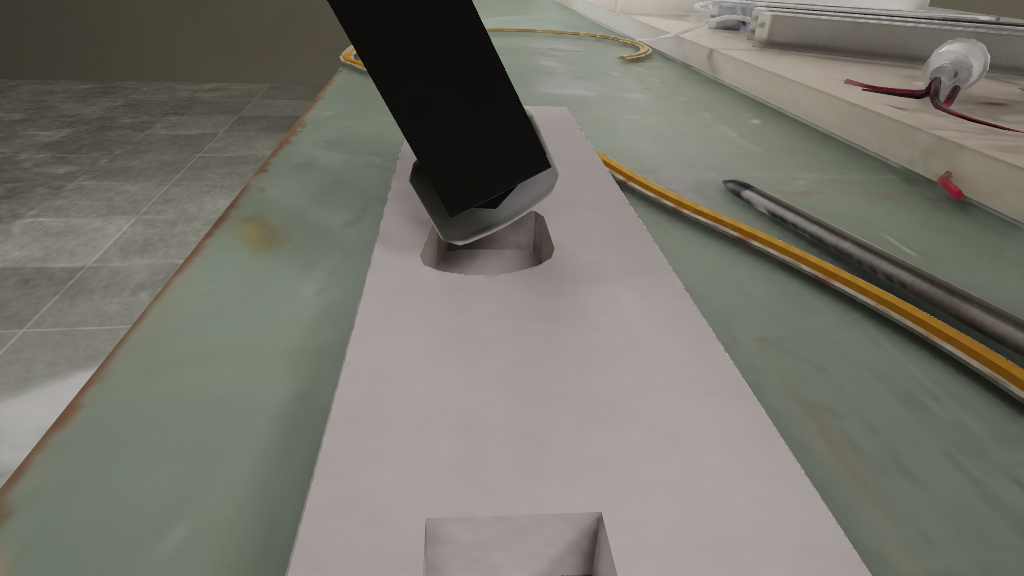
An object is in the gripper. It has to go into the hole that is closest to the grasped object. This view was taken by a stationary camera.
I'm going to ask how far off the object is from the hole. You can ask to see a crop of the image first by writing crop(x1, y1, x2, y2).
crop(380, 60, 690, 370)
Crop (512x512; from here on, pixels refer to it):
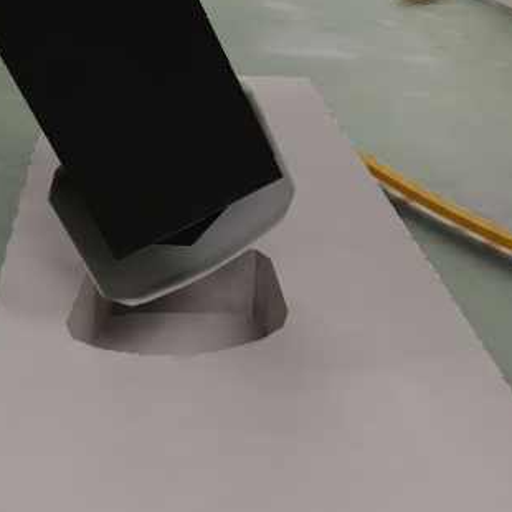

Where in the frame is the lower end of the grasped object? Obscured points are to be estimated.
(205, 247)

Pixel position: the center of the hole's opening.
(177, 294)

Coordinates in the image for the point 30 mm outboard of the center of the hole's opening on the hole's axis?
(182, 2)

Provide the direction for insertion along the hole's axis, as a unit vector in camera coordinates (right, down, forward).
[-0.04, 0.87, 0.49]

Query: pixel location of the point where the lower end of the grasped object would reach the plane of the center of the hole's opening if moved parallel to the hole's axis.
(203, 303)

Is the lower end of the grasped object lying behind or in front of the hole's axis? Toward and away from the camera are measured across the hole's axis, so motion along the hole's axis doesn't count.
In front

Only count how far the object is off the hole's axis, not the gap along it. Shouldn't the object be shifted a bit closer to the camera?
No

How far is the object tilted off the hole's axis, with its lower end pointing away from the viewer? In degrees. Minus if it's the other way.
-9

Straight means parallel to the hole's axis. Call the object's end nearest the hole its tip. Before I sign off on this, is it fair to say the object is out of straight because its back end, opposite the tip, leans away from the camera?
Yes

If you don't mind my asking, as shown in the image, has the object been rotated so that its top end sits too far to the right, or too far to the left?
Its top end sits 29° too far to the left.

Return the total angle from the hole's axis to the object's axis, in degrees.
30°
